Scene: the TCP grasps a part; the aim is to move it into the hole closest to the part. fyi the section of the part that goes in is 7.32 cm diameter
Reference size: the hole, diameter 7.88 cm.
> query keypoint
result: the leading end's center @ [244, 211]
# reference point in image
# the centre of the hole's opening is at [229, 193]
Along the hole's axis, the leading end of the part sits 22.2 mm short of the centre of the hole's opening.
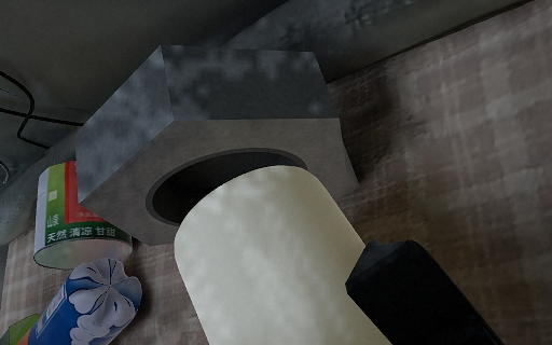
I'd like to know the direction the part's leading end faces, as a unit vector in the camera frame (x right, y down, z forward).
[-0.47, -0.74, 0.48]
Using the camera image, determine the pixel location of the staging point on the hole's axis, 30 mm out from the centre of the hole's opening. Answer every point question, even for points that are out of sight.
[241, 246]
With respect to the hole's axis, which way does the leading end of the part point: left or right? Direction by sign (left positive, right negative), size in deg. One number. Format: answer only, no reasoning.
13.8
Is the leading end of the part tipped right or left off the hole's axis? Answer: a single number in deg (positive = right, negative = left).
-13.8
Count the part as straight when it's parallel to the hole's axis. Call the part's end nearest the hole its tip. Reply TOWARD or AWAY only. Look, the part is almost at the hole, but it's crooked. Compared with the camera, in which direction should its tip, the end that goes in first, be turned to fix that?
TOWARD
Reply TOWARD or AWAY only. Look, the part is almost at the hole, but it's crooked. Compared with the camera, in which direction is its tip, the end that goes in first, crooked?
AWAY
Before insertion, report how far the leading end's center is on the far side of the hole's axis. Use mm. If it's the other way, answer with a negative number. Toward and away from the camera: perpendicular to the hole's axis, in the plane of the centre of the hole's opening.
-24
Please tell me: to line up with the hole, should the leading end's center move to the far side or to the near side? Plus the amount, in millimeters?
Far side, 24 mm
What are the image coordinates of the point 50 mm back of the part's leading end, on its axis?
[298, 309]
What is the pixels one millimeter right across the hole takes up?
1.9
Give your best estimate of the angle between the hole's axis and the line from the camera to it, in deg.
64.1°
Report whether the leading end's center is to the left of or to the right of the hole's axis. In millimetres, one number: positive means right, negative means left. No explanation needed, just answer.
5
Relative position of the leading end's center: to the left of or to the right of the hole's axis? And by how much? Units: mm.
Right, 5 mm
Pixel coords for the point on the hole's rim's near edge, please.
[220, 155]
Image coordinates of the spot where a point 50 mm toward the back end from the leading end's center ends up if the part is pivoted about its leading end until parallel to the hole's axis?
[270, 322]
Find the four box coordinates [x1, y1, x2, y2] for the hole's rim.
[152, 151, 301, 225]
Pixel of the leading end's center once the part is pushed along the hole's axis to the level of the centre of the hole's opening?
[234, 169]
